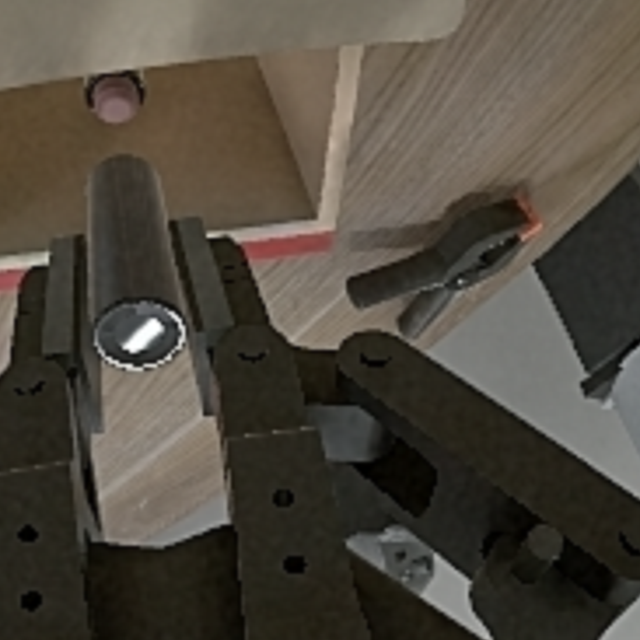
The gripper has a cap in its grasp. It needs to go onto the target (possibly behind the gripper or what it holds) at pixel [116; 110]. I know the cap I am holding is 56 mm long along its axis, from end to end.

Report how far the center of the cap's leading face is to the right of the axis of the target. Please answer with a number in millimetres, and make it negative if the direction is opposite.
0.3

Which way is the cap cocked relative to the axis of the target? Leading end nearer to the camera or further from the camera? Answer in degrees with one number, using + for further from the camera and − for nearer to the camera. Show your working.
Leading end at (123, 187)
50 mm back along its center line: (137, 315)
If it were straight, that would be at (136, 354)
The difference has a component of 33.4 px nearer to the camera
At about 2.86 px/mm, that's 33.4 / 2.86 = 11.7 mm
Its back end leans asin(11.7 / 50) = 14° that way, so its leading end points further from the camera
=> 14

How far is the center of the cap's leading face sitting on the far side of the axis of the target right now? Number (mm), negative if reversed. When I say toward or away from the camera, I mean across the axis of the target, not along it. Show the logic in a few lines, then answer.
Leading end at (123, 187), target at (116, 110)
Gap along the axis ≈ 12.6 mm
Pushed straight on, it lands at (121, 155)
Its miss has a component of 44.7 px further from the camera
Scale that way ≈ 3.02 px/mm
Offset = 44.7 / 3.02 = 14.8 mm
=> 14.8

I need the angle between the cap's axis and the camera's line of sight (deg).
29

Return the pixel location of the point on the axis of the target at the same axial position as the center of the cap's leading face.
(118, 142)
